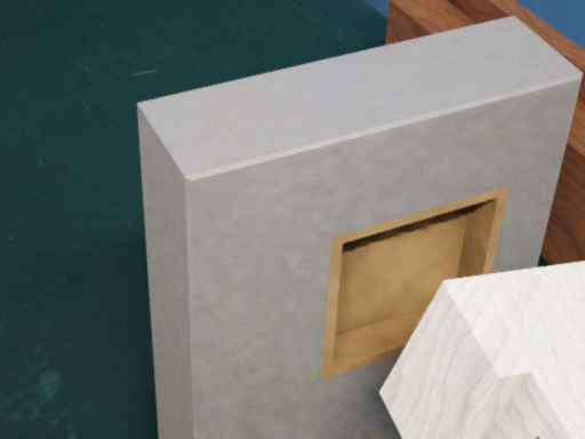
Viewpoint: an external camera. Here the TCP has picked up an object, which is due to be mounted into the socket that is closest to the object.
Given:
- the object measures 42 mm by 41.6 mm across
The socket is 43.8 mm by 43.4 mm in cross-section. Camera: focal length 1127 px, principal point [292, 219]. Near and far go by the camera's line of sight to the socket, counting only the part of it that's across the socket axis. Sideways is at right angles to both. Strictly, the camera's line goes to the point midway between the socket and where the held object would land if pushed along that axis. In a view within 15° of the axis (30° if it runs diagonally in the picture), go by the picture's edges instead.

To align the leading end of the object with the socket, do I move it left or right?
Left

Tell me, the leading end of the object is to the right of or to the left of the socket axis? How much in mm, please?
6.9 mm right

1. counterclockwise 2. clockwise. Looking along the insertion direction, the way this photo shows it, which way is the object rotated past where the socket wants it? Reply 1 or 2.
2

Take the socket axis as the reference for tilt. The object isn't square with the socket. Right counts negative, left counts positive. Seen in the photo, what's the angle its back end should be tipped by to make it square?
-8°

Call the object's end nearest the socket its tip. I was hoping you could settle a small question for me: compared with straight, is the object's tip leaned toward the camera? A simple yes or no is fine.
Yes

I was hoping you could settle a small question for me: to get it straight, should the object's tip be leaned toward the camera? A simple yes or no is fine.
No

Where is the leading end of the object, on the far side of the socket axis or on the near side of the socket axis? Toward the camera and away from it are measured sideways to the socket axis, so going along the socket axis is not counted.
Near side

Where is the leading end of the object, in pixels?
[483, 326]

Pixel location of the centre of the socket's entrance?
[412, 285]

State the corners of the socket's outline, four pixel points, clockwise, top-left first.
[342, 243], [497, 197], [473, 321], [331, 370]

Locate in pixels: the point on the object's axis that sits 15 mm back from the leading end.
[513, 378]

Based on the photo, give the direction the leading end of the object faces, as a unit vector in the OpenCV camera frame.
[-0.37, -0.73, 0.58]

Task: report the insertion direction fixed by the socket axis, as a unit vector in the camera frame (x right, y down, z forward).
[-0.43, -0.59, 0.68]

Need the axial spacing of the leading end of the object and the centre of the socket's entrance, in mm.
25.1

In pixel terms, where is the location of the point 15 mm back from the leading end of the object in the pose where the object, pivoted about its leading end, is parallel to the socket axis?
[519, 370]

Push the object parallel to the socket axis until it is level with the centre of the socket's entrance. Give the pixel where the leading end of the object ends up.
[428, 260]

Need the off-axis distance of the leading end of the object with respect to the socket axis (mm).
8.1
